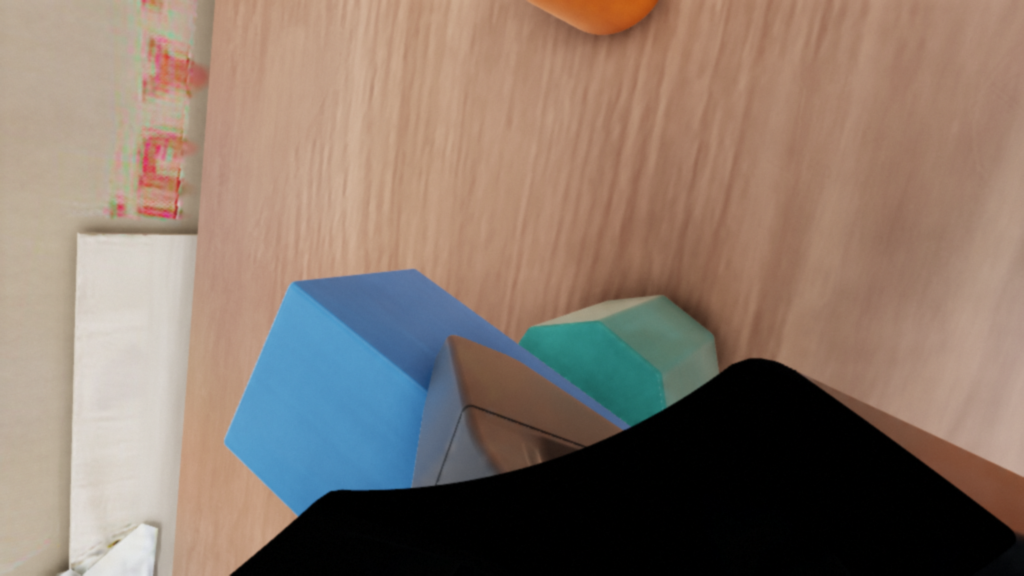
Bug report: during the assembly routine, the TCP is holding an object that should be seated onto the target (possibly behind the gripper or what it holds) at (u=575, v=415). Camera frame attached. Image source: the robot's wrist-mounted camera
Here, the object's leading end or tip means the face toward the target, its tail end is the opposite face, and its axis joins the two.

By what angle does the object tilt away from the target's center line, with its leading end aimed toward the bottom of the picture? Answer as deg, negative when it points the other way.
2

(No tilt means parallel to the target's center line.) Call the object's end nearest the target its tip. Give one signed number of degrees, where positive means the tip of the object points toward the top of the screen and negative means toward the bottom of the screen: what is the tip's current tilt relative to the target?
-2

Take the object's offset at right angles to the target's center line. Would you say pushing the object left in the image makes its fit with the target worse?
Yes

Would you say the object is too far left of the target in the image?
Yes

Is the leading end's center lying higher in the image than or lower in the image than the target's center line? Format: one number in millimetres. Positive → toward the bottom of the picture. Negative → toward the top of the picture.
-2.0

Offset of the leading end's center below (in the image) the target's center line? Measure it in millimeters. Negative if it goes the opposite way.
-2.0

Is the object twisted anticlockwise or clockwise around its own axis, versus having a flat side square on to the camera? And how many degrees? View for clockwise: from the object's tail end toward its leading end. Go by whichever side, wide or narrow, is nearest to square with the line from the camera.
24° anticlockwise

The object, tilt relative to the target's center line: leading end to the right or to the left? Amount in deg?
3° left

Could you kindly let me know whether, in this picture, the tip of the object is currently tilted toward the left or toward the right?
The tip is tilted toward the left.

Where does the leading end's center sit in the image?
(512, 437)

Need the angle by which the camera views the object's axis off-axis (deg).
31

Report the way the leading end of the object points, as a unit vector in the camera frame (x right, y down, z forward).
[0.44, -0.09, 0.89]

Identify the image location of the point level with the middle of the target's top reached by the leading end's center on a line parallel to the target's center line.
(567, 403)

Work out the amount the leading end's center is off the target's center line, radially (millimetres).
2.7
